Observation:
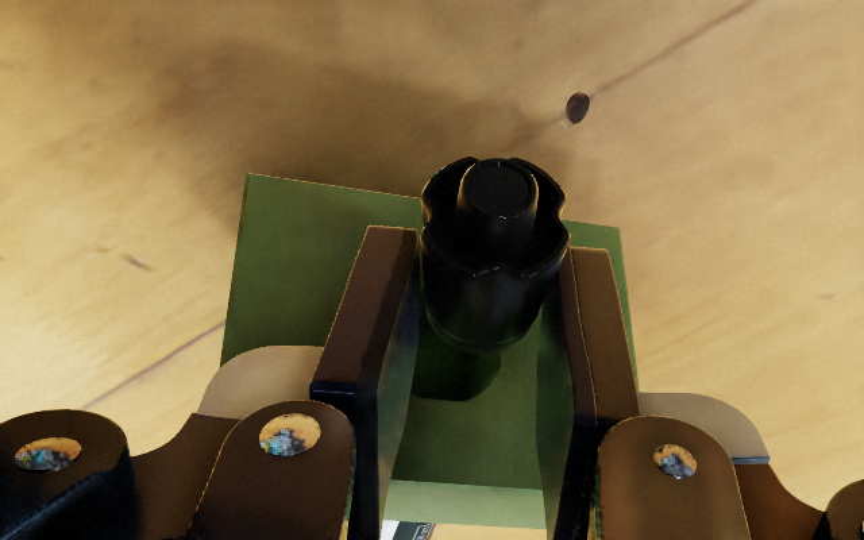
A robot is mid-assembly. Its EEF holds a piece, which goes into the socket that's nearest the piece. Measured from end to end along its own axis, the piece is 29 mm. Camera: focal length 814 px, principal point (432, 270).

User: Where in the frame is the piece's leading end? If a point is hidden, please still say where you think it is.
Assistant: (479, 306)

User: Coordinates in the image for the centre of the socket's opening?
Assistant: (440, 340)

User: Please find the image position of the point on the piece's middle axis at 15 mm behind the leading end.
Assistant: (489, 250)

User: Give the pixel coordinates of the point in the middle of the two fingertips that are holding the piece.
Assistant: (483, 300)

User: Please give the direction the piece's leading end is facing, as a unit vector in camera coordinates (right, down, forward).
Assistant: [-0.03, 0.52, 0.85]

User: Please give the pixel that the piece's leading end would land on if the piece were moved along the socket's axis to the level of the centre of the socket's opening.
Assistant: (454, 342)

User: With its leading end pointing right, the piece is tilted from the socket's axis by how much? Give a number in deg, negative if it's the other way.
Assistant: 13

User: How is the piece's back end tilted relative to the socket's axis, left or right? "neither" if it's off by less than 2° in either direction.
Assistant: left

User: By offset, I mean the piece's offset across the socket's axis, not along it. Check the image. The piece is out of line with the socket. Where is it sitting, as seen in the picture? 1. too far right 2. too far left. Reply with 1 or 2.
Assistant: 1

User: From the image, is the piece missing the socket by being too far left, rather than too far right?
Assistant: No

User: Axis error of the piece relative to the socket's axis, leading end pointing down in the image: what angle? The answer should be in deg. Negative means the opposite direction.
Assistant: 3

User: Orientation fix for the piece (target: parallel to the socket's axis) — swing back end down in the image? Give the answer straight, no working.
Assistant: yes
